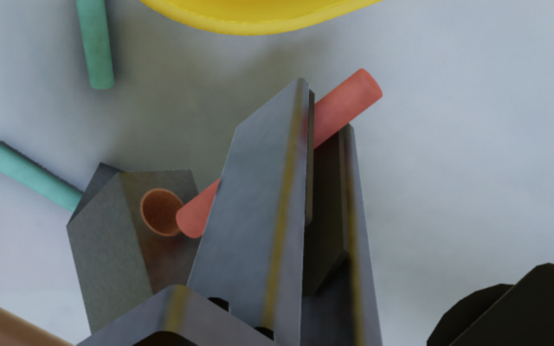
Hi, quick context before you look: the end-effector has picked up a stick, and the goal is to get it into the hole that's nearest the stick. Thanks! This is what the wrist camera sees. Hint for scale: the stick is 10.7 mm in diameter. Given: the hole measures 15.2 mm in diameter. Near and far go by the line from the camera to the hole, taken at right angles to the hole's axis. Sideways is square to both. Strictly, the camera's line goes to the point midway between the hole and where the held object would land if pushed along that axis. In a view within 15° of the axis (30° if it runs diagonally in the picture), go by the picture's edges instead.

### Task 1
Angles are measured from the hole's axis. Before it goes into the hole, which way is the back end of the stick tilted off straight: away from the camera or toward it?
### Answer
The back end is tilted 14° away from the camera.
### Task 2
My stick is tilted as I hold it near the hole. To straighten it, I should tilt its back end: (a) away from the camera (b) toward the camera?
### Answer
b
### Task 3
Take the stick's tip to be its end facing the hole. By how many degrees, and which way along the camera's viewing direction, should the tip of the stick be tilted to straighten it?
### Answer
14° away from the camera
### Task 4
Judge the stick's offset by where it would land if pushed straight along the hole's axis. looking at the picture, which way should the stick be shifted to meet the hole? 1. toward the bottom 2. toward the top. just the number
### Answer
2
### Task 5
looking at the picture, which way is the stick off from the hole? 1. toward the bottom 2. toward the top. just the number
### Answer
1
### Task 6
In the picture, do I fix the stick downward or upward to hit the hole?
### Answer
Fix it upward in the picture.
